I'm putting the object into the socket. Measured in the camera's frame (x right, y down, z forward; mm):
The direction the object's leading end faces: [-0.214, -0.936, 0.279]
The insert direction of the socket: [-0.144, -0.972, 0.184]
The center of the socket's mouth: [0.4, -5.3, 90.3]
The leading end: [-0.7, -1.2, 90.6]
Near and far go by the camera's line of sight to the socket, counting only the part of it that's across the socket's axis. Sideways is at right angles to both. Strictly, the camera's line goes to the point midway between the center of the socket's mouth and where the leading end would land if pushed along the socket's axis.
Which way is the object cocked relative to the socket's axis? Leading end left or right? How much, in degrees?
4° left
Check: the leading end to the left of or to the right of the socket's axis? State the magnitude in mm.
1.7 mm left
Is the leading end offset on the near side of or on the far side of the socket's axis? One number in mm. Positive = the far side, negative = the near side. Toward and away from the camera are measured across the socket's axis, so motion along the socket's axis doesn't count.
1.0
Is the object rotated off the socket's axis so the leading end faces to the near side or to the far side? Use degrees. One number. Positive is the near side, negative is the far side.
-6
